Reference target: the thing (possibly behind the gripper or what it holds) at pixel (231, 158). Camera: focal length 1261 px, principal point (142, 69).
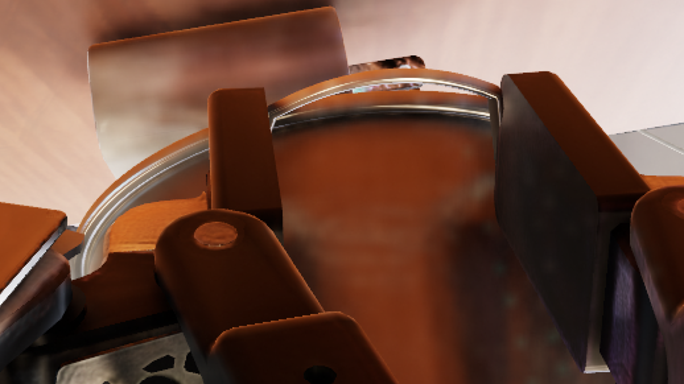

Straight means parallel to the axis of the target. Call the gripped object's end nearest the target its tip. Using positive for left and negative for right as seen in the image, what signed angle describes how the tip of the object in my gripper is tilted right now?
-2°
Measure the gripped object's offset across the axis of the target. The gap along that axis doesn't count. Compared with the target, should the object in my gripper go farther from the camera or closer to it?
It should go farther from the camera.
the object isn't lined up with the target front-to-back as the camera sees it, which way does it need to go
back, away from the camera
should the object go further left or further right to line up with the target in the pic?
further left
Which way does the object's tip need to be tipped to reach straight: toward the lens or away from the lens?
Toward the lens, by 19°.
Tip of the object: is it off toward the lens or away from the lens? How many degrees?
Away from the lens, 19°
